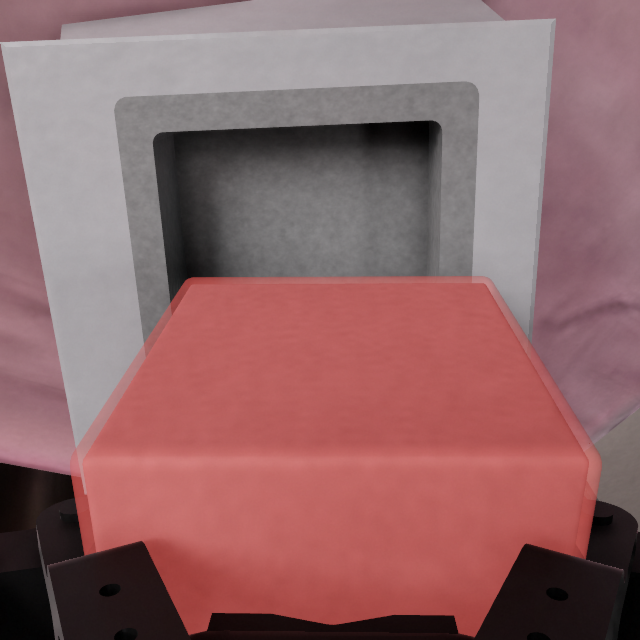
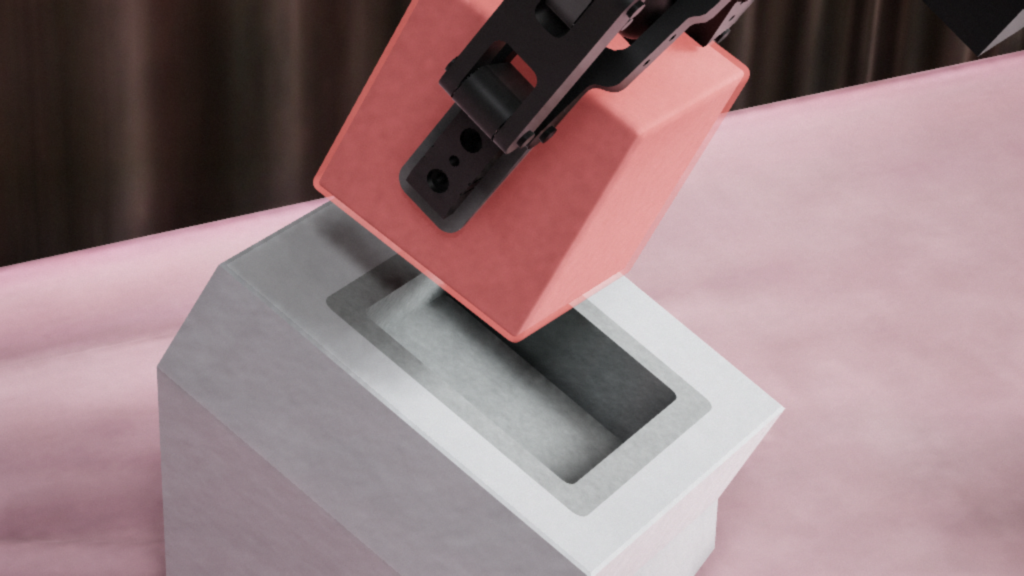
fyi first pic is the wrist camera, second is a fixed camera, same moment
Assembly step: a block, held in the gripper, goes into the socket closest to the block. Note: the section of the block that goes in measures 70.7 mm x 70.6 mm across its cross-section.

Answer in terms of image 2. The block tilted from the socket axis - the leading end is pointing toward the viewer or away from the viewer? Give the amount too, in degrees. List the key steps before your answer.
Leading end at [473, 230]
10 mm back along its center line: [489, 202]
If it were straight, that would be at [490, 203]
The difference has a component of 0.5 px away from the viewer
At about 1.84 px/mm, that's 0.5 / 1.84 = 0.3 mm
Its back end leans asin(0.3 / 10) = 2° that way, so its leading end points toward the viewer
Answer: 2° toward

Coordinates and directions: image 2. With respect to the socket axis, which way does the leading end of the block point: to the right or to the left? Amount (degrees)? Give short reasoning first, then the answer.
Leading end at [473, 230]
10 mm back along its center line: [489, 202]
If it were straight, that would be at [490, 203]
The difference has a component of 1.8 px to the left
At about 3.76 px/mm, that's 1.8 / 3.76 = 0.5 mm
Its back end leans asin(0.5 / 10) = 3° that way, so its leading end points to the right
Answer: 3° right

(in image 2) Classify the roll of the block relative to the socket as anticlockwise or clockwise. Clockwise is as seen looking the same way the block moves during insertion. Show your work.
Across its leading end, its midline runs from [373, 152] to [574, 309]
Matched to the socket, that would run from [371, 153] to [576, 308]
So it's rolled about 2° clockwise
Answer: clockwise

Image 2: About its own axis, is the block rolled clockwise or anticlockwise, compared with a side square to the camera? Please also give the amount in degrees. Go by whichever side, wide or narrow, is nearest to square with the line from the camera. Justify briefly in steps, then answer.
Across its leading end, its midline runs from [373, 152] to [574, 309]
Square to the camera, that would run from [359, 164] to [586, 296]
So it's rolled about 16° clockwise
Answer: 16° clockwise
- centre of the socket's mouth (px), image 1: [301, 268]
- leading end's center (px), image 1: [336, 409]
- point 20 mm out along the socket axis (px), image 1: [298, 290]
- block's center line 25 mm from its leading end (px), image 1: [335, 470]
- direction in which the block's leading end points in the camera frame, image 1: [0.03, -0.39, 0.92]
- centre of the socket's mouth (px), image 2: [525, 355]
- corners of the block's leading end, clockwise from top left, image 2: [307, 184], [434, 122], [631, 274], [514, 347]
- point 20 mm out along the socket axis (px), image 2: [561, 302]
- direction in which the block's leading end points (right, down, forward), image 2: [-0.45, 0.75, 0.48]
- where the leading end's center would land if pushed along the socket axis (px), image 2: [430, 295]
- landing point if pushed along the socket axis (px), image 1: [335, 368]

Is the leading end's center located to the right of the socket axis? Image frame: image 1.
yes

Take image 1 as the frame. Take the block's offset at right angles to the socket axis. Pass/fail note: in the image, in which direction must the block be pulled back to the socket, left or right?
Left
